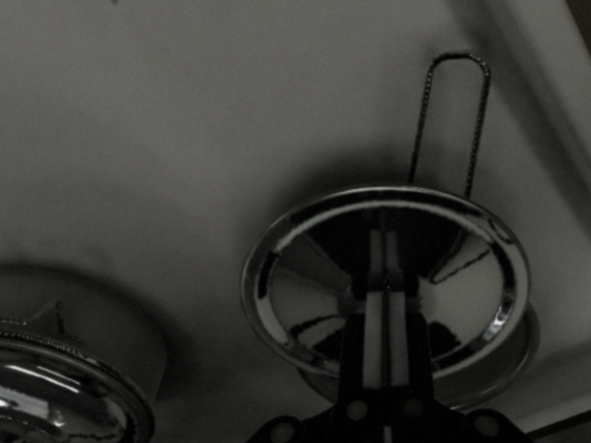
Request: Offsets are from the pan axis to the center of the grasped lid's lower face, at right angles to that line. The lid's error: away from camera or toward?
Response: Toward the camera.
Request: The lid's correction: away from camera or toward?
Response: Away from the camera.
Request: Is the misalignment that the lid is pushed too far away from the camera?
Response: No
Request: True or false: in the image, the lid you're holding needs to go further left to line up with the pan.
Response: False
